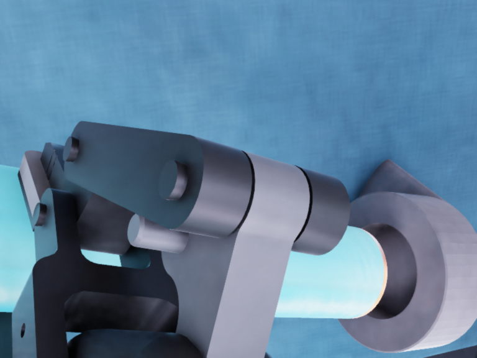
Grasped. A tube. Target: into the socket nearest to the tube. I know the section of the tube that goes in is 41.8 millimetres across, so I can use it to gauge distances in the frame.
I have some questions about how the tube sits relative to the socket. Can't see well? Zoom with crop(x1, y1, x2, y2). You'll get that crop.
crop(237, 118, 477, 358)
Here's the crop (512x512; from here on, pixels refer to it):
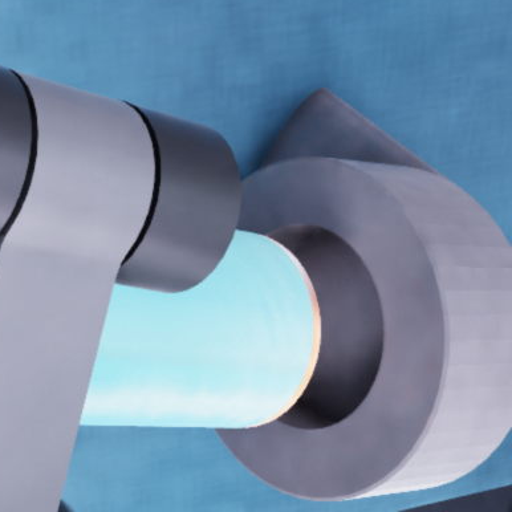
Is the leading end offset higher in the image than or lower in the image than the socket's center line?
Lower
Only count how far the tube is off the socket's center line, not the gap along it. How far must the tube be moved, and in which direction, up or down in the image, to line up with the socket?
1 mm up
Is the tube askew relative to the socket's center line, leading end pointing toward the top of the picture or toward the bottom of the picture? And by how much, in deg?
Down, 4°
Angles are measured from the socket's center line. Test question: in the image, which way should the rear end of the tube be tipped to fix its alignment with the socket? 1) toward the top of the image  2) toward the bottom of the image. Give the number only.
2
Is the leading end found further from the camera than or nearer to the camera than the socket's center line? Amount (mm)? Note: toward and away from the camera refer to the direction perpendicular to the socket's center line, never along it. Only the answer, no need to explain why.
0 mm
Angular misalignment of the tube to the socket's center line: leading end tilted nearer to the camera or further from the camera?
Further
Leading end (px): [242, 328]
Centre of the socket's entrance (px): [299, 325]
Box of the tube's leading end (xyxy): [170, 233, 322, 427]
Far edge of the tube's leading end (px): [170, 329]
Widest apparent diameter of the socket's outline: 206 px
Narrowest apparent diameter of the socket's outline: 156 px
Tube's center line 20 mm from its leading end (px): [179, 322]
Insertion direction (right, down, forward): [0.82, 0.08, 0.56]
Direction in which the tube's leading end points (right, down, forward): [0.77, 0.17, 0.61]
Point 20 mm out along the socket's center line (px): [236, 325]
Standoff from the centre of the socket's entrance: 18 mm
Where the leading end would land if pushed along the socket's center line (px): [299, 327]
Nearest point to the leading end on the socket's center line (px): [242, 325]
